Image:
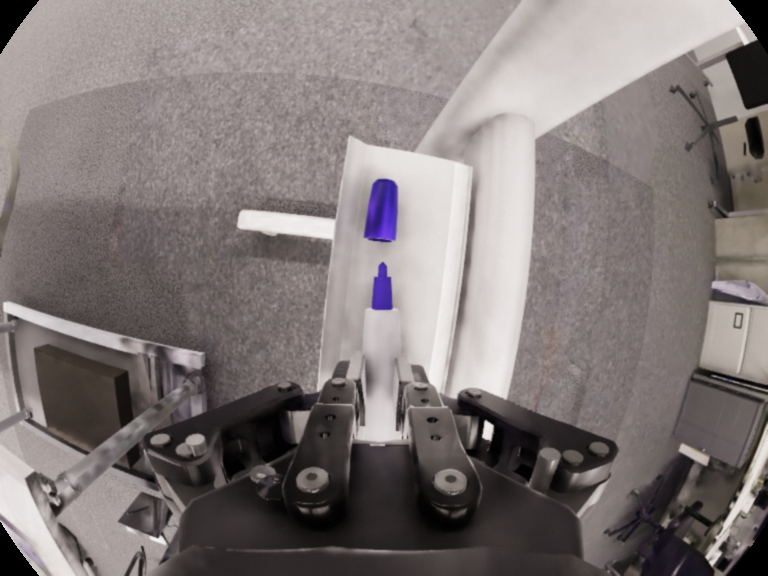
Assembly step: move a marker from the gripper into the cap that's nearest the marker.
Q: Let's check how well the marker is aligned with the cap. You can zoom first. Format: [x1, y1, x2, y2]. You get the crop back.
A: [320, 210, 450, 340]
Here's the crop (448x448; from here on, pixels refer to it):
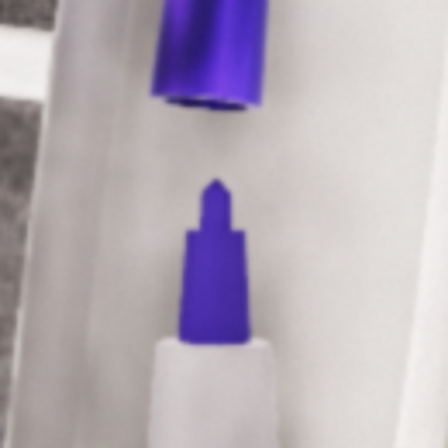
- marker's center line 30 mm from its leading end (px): (213, 399)
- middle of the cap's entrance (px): (205, 103)
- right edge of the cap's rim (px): (249, 108)
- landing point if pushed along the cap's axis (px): (223, 105)

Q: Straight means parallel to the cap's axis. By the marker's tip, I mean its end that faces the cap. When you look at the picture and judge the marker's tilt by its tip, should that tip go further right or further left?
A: The tip should go further right.

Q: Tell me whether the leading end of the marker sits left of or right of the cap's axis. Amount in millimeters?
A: right, 2.4 mm
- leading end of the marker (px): (216, 177)

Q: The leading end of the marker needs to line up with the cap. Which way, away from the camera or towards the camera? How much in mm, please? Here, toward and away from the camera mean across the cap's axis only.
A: Unclear from this view: somewhere between 7.0 mm towards and 11.0 mm away. A closer look or another angle would help.
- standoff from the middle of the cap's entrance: 9.7 mm
